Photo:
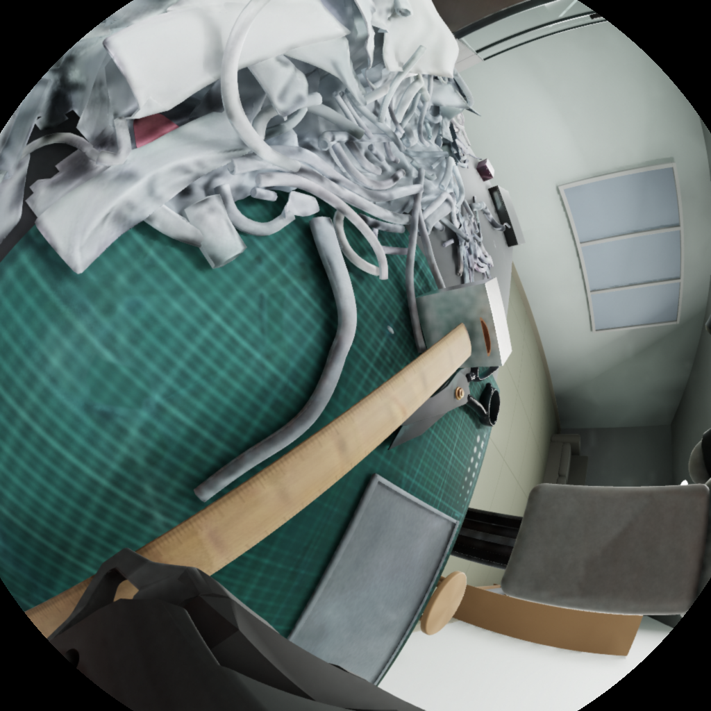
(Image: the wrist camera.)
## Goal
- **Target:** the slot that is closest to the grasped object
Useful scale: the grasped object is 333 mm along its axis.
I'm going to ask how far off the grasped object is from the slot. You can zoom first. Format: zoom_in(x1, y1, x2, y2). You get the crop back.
zoom_in(380, 280, 510, 410)
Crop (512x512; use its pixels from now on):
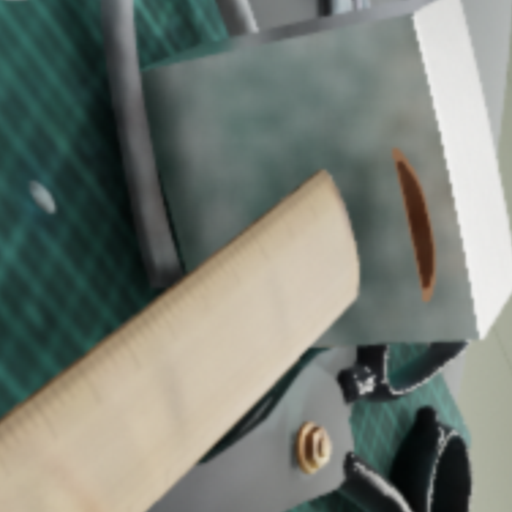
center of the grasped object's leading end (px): (344, 233)
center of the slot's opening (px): (419, 225)
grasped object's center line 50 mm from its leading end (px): (219, 349)
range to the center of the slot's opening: 23.7 cm
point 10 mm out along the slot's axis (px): (404, 241)
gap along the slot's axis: 18 mm
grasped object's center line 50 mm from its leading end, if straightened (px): (230, 337)
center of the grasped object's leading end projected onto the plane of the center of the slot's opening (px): (376, 204)
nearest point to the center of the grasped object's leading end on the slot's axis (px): (391, 256)

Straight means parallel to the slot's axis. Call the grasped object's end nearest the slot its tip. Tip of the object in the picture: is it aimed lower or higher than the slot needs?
higher

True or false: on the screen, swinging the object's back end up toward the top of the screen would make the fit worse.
False

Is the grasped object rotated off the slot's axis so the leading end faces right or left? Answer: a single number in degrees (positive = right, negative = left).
2

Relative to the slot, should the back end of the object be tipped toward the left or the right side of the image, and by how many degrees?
Toward the right side, 2 degrees

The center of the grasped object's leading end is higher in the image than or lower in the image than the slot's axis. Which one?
higher
